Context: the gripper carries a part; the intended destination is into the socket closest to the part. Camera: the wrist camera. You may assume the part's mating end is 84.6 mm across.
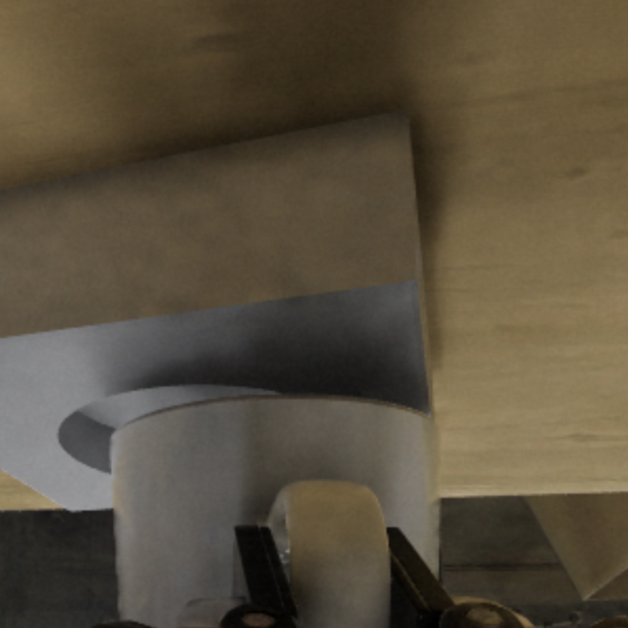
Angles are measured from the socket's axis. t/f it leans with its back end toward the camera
false
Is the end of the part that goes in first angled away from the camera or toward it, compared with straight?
toward
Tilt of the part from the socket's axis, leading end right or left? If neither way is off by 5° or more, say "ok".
ok
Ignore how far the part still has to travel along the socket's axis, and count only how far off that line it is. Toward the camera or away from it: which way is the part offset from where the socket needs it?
Toward
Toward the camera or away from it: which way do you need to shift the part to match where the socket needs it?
Away
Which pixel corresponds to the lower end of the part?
[272, 440]
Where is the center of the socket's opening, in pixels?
[203, 444]
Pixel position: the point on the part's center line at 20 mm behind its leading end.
[273, 516]
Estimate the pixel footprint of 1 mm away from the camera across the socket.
1.2
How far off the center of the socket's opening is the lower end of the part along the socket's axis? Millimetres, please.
8.8 mm
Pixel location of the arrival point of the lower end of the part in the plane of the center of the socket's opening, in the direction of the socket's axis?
[272, 408]
